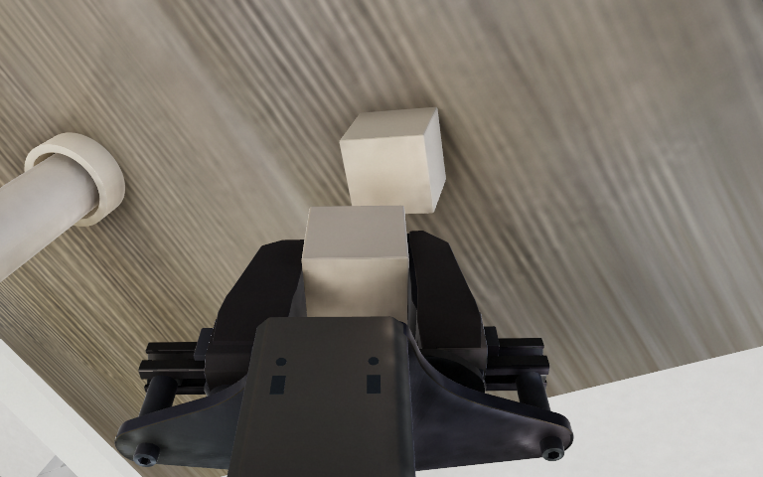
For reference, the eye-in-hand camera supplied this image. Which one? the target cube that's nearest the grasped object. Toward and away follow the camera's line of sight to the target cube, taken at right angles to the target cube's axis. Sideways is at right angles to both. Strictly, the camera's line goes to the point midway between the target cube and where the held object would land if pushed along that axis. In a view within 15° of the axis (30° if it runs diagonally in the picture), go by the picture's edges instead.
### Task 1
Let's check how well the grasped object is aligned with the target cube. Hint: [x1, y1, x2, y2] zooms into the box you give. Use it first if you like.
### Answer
[260, 60, 550, 350]
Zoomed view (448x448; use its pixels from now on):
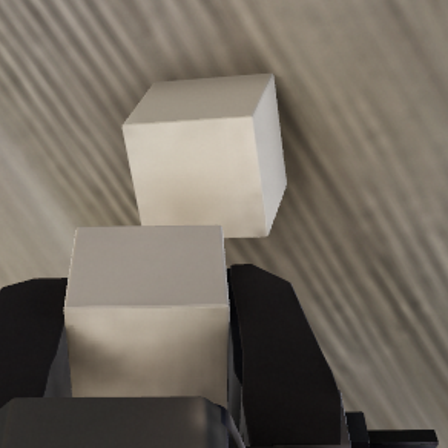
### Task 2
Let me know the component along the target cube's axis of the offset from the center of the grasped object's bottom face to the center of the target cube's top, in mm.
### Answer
31 mm
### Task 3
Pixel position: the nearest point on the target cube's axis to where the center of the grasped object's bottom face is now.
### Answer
[158, 250]
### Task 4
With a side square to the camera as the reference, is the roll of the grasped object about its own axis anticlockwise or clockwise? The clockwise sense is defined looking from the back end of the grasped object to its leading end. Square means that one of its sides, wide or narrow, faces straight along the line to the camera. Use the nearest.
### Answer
Anticlockwise
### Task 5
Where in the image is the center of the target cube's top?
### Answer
[195, 182]
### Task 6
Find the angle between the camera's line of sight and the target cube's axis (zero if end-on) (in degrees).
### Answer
30°
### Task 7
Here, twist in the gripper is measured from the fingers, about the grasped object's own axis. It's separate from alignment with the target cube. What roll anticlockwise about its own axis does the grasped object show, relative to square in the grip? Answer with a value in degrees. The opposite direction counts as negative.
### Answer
0
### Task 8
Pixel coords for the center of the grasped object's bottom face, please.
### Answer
[151, 286]
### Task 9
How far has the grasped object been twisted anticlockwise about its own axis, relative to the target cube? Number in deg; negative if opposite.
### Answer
-9
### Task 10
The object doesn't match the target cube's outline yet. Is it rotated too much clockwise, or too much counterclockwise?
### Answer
It's rotated too much clockwise.
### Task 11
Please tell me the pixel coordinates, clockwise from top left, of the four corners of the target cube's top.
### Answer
[119, 123], [253, 116], [269, 240], [143, 242]
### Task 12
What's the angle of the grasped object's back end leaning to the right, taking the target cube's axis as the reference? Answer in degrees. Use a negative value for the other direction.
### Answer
15
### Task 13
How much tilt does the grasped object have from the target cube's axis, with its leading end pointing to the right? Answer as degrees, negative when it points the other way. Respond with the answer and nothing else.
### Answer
-15
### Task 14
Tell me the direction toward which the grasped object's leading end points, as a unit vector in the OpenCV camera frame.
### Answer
[-0.02, -0.56, 0.83]
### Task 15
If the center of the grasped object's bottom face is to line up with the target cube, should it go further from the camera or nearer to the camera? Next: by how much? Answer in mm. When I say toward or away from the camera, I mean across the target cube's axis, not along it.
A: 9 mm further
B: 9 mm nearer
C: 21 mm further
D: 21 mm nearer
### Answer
B
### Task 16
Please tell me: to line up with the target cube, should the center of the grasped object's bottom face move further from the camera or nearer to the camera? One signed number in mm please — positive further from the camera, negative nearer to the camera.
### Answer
-9
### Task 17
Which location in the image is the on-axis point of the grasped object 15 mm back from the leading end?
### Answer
[150, 330]
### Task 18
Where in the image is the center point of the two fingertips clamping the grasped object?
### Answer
[150, 316]
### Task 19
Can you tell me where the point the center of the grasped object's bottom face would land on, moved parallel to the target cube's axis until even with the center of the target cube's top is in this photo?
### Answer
[188, 216]
